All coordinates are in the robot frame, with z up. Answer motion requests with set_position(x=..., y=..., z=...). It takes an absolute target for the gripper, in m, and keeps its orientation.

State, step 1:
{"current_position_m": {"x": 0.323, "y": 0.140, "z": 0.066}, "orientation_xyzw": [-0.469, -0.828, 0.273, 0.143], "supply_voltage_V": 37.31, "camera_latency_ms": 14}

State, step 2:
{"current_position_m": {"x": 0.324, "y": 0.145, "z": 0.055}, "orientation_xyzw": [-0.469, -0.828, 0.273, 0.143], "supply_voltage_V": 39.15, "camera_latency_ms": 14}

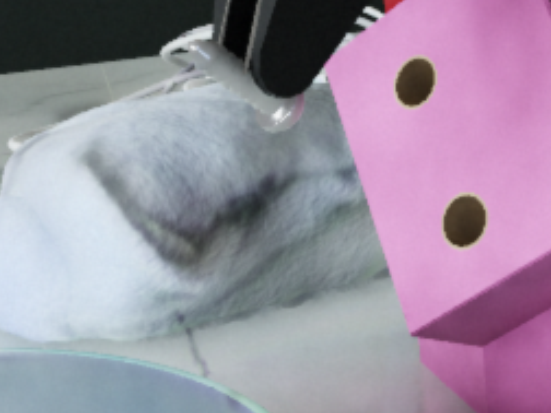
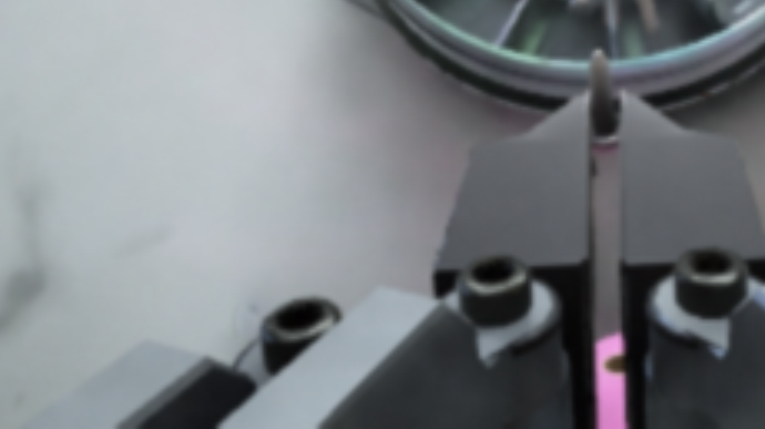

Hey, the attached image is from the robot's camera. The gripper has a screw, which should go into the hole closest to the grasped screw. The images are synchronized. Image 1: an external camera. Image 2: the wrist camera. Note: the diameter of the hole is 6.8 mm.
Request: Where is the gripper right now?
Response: {"x": 0.324, "y": 0.145, "z": 0.055}
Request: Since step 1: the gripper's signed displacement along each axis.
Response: {"x": 0.001, "y": 0.005, "z": -0.011}
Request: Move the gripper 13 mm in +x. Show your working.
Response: Now at {"x": 0.324, "y": 0.145, "z": 0.055}
Move by {"x": 0.013, "y": 0.000, "z": 0.000}
x: 0.324 + 0.013 = 0.337
y: 0.145 + 0.000 = 0.145
z: 0.055 + 0.000 = 0.055
So: set_position(x=0.337, y=0.145, z=0.055)
